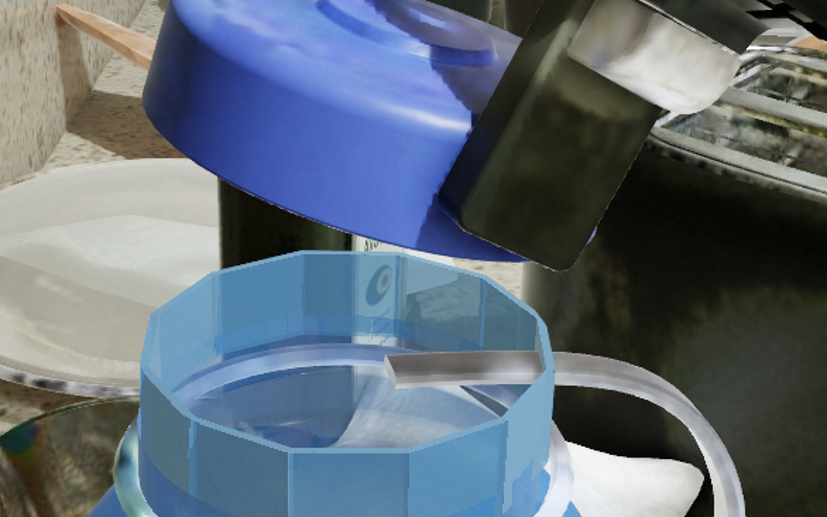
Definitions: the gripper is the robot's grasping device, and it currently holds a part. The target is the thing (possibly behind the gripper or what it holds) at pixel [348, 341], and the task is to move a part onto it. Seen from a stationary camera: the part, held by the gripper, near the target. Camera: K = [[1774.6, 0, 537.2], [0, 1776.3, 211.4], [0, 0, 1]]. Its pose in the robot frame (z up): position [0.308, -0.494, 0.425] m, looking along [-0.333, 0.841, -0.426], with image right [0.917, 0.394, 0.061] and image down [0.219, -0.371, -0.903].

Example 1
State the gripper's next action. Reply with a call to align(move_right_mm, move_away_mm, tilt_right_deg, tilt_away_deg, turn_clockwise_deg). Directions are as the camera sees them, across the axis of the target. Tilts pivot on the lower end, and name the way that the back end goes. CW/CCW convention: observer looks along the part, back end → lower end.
align(-3.2, 2.7, -13, -6, 0)

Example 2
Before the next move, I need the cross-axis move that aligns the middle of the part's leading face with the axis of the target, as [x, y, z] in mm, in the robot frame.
[-4.1, 0.9, 0.0]

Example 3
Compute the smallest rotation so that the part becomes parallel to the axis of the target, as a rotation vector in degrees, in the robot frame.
[12, -9, 0]

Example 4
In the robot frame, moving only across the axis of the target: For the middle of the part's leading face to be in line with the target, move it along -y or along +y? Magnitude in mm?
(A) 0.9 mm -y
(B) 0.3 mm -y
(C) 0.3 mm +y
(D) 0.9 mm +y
D

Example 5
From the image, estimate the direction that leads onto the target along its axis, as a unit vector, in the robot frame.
[0.00, 0.00, -1.00]
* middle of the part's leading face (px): [373, 163]
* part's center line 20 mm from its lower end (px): [406, 39]
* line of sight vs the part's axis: 73 degrees
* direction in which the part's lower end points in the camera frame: [-0.28, 0.92, 0.29]
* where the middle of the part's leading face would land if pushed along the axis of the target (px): [368, 349]
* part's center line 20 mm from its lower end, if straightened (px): [375, 39]
